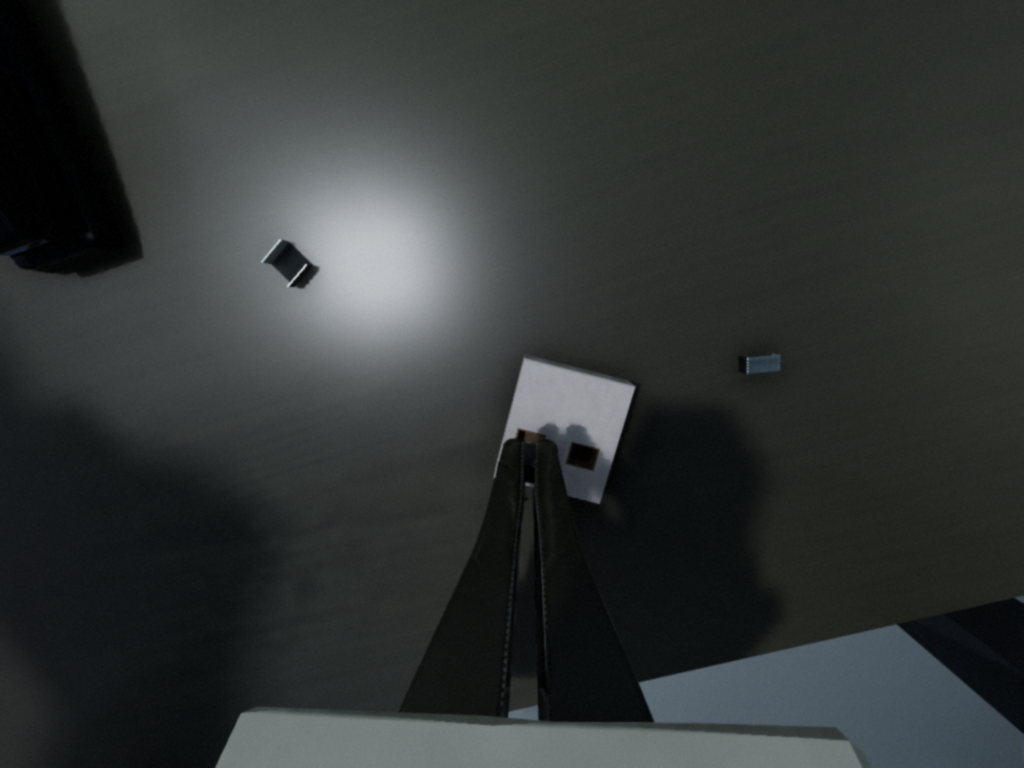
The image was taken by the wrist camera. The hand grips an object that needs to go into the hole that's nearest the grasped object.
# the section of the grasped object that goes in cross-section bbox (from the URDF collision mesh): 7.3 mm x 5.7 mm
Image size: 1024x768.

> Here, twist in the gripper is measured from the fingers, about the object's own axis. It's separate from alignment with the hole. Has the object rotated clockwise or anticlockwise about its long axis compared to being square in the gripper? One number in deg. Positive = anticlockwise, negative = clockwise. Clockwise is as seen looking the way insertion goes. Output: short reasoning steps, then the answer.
Across its leading end, its midline runs from (517, 447) to (541, 452)
Square in the fingers, that would run from (517, 449) to (541, 450)
So it's rolled about 12° clockwise
Answer: -12
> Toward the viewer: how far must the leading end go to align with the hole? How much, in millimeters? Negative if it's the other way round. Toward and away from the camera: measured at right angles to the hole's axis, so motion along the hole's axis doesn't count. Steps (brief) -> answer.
Leading end at (529, 450), hole at (529, 442)
Gap along the axis ≈ 17.9 mm
Pushed straight in, it lands at (529, 433)
Its miss has a component of 9.2 px toward the viewer
Scale that way ≈ 2.84 px/mm
Offset = 9.2 / 2.84 = 3.2 mm
Answer: -3.2
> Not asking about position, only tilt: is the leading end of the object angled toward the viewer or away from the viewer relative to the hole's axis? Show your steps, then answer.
Leading end at (529, 450)
10 mm back along its center line: (529, 469)
If it were straight, that would be at (529, 461)
The difference has a component of 8.7 px away from the viewer
At about 3.42 px/mm, that's 8.7 / 3.42 = 2.5 mm
Its back end leans asin(2.5 / 10) = 14° that way, so its leading end points toward the viewer
Answer: toward
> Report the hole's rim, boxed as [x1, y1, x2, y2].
[514, 430, 544, 455]
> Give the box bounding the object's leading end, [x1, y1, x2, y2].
[515, 440, 543, 459]
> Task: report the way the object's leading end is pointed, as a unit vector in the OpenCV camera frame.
[0.04, -0.42, 0.91]
